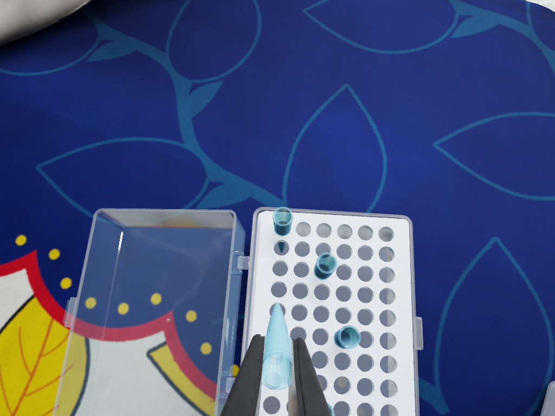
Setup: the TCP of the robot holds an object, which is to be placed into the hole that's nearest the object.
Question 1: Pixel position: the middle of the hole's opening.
(277, 311)
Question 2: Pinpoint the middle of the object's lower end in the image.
(277, 304)
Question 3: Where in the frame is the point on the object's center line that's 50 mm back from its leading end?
(277, 342)
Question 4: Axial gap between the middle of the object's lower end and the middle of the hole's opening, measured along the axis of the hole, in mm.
Can't tell exactly from nearly end-on: probably 19 to 41 mm. A look from the side would settle it.
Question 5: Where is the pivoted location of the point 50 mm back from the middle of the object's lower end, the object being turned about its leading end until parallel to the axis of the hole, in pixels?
(276, 286)
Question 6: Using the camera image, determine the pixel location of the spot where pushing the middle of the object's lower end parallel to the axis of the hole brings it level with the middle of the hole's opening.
(277, 311)
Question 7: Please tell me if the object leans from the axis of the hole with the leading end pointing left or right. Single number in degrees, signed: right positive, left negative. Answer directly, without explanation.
0
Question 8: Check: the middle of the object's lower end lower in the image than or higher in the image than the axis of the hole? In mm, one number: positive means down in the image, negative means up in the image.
0.0
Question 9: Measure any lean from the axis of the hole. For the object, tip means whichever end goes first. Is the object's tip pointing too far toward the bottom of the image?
No
